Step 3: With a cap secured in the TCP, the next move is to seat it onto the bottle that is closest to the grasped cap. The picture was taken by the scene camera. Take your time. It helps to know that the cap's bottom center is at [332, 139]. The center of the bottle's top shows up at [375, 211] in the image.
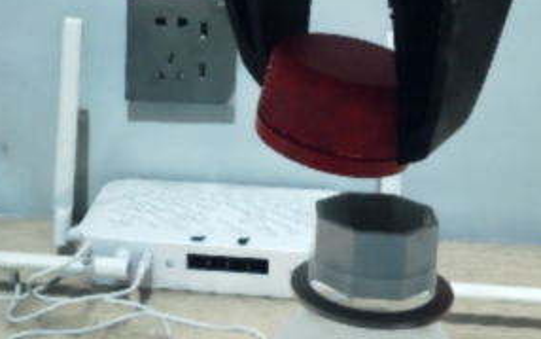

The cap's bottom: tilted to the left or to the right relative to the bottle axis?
Left

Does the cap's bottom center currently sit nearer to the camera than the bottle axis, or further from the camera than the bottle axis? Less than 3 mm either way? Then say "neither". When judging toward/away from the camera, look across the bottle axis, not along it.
Nearer

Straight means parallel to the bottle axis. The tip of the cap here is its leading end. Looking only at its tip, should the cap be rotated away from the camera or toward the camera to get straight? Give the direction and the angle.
Toward the camera, 8°
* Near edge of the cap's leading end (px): [325, 173]
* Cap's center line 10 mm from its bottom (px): [343, 91]
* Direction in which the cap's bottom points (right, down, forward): [-0.17, 0.92, 0.35]
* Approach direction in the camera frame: [-0.02, 0.98, 0.20]
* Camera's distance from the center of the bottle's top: 18.8 cm

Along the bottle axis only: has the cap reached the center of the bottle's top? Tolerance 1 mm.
No
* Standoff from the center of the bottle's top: 17 mm
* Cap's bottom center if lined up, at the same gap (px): [381, 132]
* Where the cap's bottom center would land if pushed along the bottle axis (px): [327, 220]
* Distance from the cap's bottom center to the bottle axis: 12 mm
